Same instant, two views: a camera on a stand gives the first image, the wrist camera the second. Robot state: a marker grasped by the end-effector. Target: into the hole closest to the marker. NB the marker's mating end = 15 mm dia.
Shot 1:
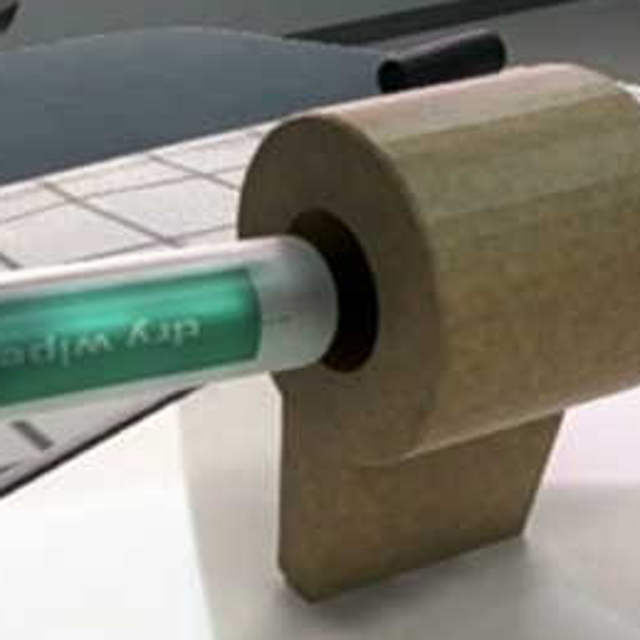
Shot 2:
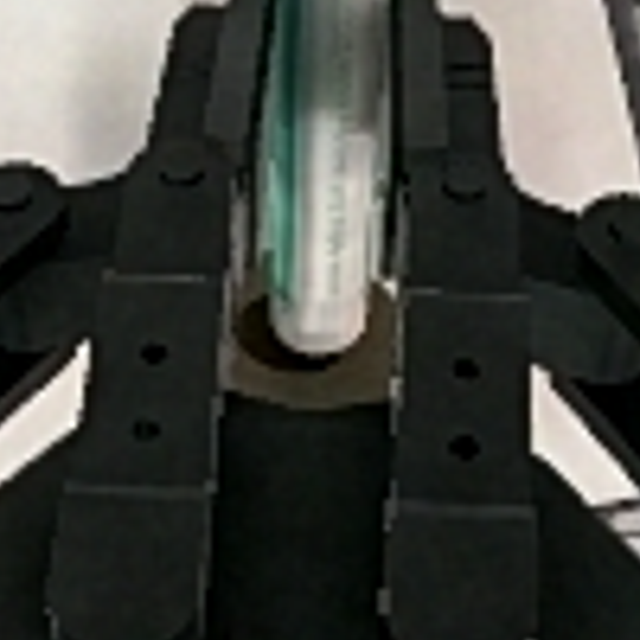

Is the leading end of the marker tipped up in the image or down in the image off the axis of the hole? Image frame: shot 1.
Down
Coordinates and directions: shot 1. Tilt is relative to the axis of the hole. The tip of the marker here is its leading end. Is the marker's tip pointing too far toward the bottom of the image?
Yes
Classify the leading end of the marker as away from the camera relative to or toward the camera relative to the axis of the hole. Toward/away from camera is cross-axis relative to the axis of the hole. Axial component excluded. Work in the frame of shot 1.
Away
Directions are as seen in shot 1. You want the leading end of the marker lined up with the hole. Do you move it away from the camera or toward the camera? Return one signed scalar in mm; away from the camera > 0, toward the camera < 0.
-4
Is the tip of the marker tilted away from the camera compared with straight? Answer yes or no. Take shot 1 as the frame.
yes
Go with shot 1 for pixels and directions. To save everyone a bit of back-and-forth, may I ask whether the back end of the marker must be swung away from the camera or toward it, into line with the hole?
Away
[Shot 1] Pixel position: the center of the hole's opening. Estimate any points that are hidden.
(328, 291)
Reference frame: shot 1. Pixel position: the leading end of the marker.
(300, 299)
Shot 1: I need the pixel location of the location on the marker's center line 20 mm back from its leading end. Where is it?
(151, 323)
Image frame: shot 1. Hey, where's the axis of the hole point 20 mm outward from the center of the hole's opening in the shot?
(169, 330)
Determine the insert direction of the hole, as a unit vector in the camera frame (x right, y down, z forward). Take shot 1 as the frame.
[0.92, -0.21, 0.34]
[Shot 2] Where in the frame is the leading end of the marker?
(317, 321)
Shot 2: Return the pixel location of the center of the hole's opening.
(293, 331)
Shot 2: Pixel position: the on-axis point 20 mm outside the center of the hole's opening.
(307, 240)
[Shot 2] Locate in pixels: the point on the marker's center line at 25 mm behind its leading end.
(323, 215)
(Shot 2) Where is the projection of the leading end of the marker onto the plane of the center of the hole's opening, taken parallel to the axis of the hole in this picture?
(317, 326)
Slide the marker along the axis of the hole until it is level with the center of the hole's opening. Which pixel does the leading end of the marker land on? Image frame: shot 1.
(309, 297)
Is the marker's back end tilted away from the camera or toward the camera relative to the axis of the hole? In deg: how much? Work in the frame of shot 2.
Toward, 6 degrees
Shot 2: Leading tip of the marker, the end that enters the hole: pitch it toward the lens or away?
Toward the lens
